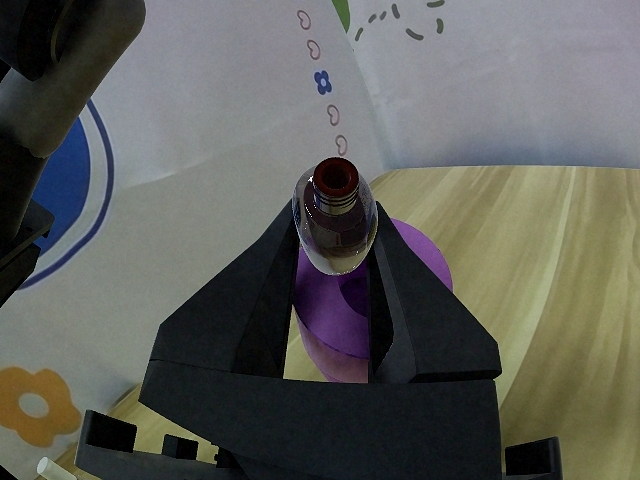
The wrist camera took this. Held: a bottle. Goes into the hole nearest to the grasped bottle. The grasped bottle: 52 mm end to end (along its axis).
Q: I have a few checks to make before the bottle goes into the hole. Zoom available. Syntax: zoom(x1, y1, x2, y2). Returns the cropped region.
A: zoom(150, 30, 530, 410)
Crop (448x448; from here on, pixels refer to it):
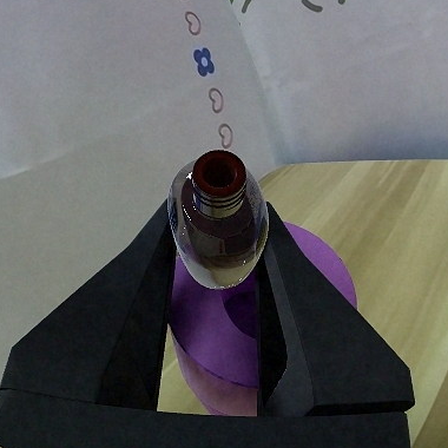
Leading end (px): [216, 245]
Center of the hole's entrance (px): [263, 292]
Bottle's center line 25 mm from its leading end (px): [217, 218]
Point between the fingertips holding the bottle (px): [217, 212]
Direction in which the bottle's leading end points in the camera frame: [0.03, 0.31, 0.95]
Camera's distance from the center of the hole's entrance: 13.1 cm
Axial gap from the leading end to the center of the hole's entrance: 7 mm
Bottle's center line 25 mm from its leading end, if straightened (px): [216, 196]
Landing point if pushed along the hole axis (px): [216, 257]
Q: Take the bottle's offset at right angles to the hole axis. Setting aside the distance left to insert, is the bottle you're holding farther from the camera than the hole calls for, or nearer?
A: Farther
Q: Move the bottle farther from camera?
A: No
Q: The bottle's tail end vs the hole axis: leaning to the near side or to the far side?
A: Near side
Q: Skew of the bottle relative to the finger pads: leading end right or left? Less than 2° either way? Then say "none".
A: none
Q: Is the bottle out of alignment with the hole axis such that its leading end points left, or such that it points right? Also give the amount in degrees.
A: 3° left
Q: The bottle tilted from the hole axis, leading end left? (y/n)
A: Yes
